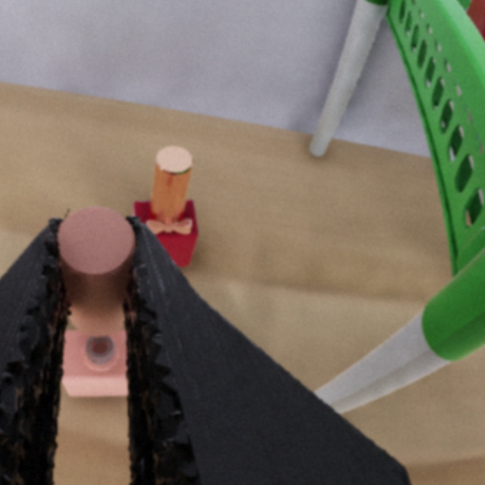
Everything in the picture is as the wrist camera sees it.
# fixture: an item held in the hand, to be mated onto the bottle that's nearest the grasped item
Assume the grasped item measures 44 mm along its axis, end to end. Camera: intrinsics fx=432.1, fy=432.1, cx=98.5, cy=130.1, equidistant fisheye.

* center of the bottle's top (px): (99, 345)
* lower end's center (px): (98, 307)
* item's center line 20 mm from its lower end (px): (97, 283)
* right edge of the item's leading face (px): (129, 304)
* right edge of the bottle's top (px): (113, 344)
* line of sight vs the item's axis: 17°
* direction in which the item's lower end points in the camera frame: [0.01, 0.65, 0.76]
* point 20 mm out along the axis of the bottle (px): (97, 327)
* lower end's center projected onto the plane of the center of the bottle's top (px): (102, 353)
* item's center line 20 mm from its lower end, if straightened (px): (95, 275)
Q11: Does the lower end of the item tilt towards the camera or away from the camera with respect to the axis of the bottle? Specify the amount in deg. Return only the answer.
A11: 6° away
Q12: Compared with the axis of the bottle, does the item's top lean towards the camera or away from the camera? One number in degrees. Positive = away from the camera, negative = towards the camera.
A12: -6
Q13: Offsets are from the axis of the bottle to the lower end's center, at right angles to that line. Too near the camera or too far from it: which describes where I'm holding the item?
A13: Too near the camera.
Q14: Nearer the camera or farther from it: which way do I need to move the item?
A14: Farther from it.
